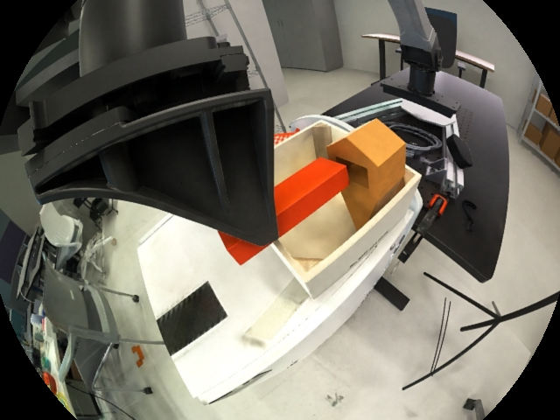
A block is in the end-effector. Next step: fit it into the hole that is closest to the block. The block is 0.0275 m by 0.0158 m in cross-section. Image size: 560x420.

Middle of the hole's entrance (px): (352, 172)
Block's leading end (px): (334, 169)
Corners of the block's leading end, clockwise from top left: (320, 156), (346, 165), (350, 184), (325, 173)
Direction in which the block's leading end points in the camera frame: [0.80, -0.56, 0.21]
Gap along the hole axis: 6.0 mm
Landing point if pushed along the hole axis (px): (340, 165)
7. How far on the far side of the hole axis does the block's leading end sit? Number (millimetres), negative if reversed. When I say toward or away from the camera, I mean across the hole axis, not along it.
7.4
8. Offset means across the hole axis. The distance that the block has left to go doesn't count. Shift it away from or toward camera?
Toward
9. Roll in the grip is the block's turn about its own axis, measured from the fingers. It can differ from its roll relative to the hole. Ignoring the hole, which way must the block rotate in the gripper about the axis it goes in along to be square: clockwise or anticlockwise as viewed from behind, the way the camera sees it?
anticlockwise
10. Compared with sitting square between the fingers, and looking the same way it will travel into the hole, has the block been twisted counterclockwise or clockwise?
clockwise
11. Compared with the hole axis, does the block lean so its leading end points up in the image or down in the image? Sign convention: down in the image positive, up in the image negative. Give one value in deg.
0.8
